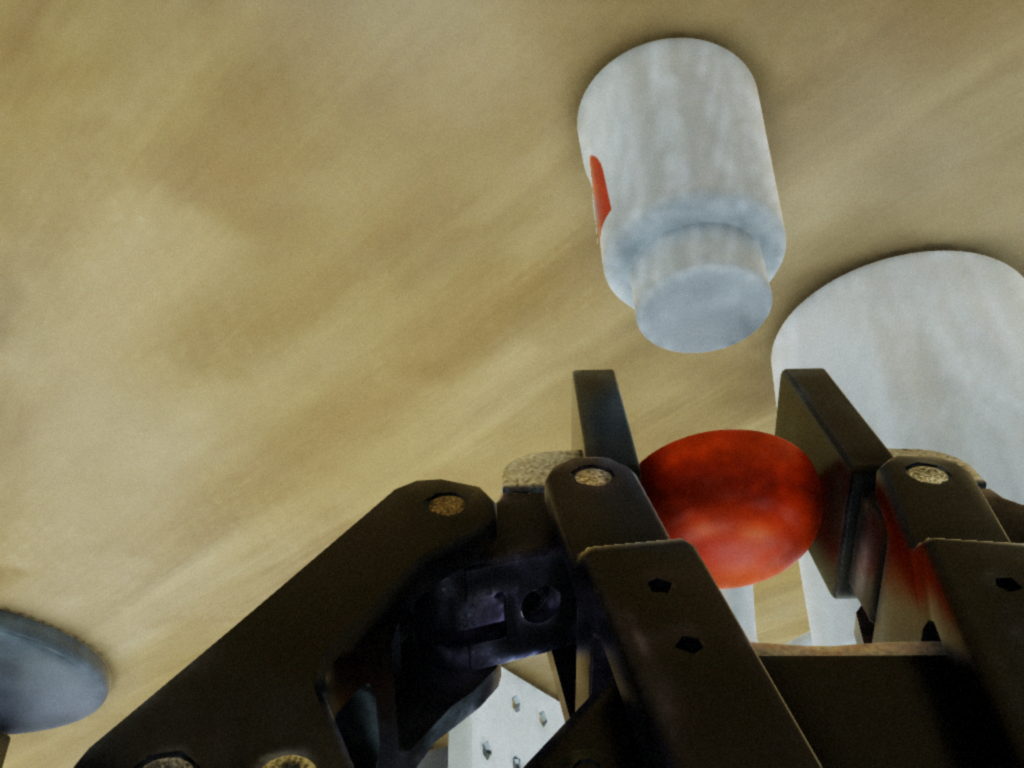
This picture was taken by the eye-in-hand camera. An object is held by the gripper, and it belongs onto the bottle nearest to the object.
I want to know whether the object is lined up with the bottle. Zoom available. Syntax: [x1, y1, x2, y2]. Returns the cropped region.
[474, 100, 1024, 650]
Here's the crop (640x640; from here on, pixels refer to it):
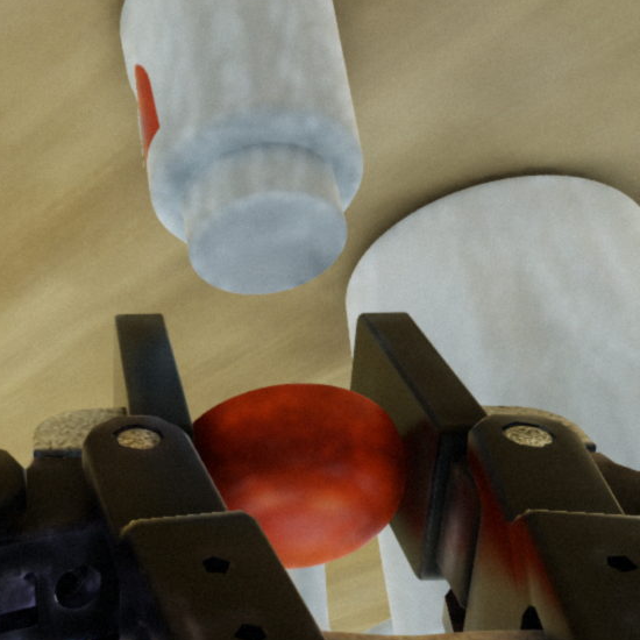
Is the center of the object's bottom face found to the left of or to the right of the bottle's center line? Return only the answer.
left
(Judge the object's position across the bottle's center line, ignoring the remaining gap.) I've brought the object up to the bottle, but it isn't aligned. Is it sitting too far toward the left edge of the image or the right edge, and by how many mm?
The left edge, 3 mm
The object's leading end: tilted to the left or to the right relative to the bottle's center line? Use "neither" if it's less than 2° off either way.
neither
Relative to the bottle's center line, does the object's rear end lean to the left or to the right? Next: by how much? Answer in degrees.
right, 1°
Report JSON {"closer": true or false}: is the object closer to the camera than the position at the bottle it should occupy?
{"closer": false}
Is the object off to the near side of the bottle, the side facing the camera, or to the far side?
far
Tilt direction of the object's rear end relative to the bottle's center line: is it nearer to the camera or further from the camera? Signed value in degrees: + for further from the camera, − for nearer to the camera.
-9
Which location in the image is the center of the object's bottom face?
[283, 456]
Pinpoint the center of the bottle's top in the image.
[267, 248]
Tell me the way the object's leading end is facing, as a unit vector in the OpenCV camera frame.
[-0.01, -0.71, 0.71]
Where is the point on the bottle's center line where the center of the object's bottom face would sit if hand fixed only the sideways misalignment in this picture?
[299, 416]
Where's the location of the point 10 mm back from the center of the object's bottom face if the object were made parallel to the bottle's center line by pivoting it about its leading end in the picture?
[295, 525]
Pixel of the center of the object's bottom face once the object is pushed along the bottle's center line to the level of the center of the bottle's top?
[255, 293]
